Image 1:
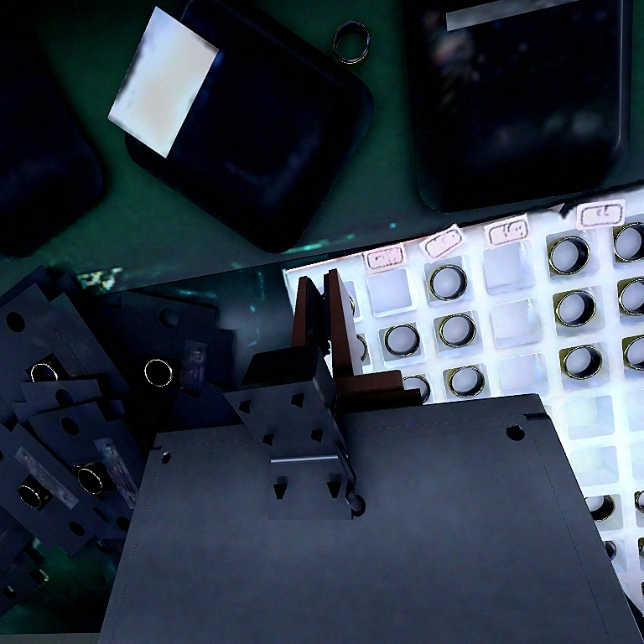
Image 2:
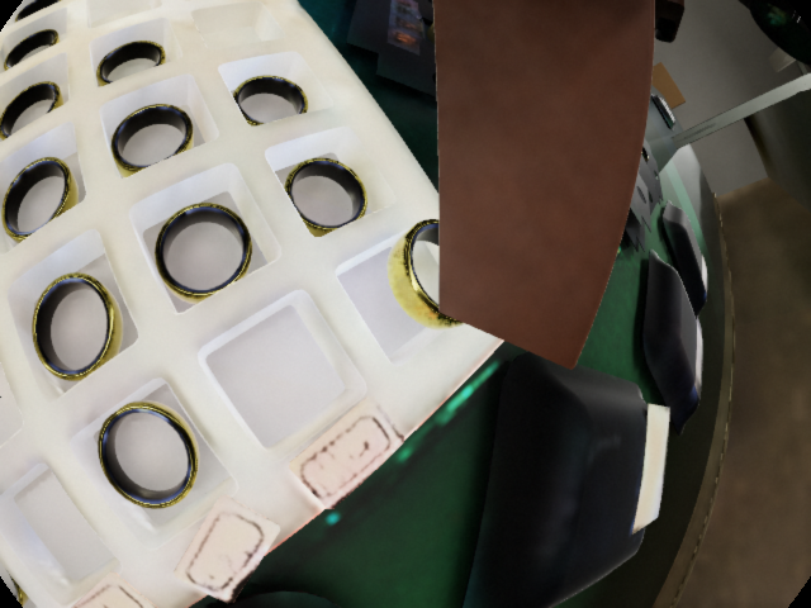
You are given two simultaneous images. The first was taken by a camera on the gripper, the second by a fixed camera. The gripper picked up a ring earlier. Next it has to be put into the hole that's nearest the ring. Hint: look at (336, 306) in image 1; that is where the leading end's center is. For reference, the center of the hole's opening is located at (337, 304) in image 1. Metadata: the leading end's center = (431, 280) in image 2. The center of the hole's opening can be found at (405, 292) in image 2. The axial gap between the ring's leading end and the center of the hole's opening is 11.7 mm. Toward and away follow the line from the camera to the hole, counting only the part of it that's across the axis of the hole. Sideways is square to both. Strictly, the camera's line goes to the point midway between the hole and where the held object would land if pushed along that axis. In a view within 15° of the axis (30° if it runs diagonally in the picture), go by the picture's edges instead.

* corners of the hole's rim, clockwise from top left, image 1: (313, 288), (353, 279), (362, 320), (322, 328)
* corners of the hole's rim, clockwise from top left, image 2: (332, 270), (413, 226), (464, 311), (395, 369)

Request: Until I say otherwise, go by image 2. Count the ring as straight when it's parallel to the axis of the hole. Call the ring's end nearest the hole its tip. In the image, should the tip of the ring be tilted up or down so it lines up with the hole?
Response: up

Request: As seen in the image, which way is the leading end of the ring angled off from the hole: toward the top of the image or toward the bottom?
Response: bottom
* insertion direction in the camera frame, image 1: [0.10, -0.17, 0.98]

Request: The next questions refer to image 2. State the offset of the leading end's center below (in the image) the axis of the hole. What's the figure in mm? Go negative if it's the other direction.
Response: 0.0

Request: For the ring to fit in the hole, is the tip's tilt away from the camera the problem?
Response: No

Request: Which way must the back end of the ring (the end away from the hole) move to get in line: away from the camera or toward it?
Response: Toward it
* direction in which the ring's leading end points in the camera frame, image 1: [0.18, -0.25, 0.95]
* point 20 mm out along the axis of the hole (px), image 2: (454, 269)
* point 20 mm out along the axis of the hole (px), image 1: (336, 308)
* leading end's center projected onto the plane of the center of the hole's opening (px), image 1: (337, 304)
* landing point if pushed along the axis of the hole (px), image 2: (405, 292)
